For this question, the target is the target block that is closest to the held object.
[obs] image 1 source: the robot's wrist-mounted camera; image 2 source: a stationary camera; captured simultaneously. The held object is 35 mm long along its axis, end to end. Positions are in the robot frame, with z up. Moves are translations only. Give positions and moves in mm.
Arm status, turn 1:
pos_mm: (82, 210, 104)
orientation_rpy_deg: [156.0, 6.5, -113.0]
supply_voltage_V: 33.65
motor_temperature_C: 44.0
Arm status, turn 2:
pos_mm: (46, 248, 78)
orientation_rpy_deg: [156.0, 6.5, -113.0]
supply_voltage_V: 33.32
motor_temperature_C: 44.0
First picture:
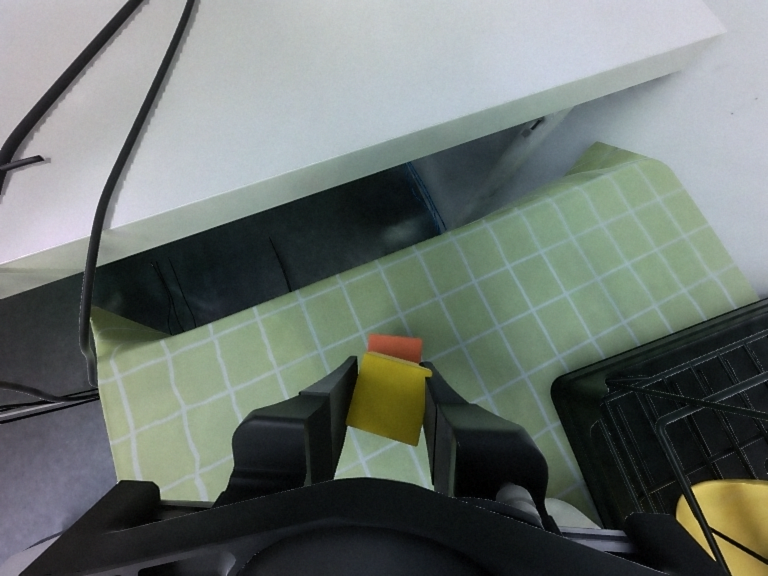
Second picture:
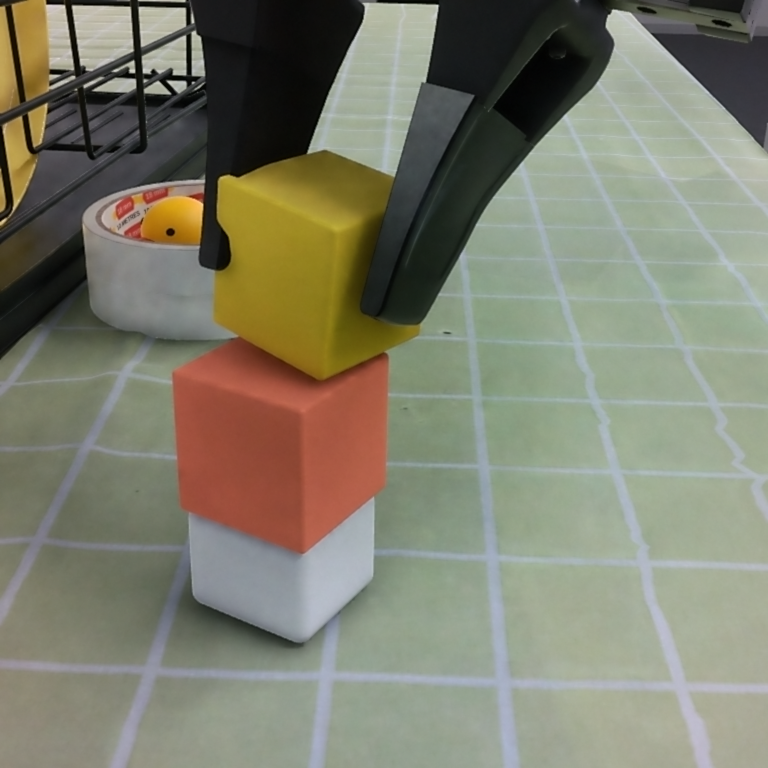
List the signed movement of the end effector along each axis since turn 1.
(-36, 38, -26)

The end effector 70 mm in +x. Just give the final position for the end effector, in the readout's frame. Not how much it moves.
(116, 248, 78)
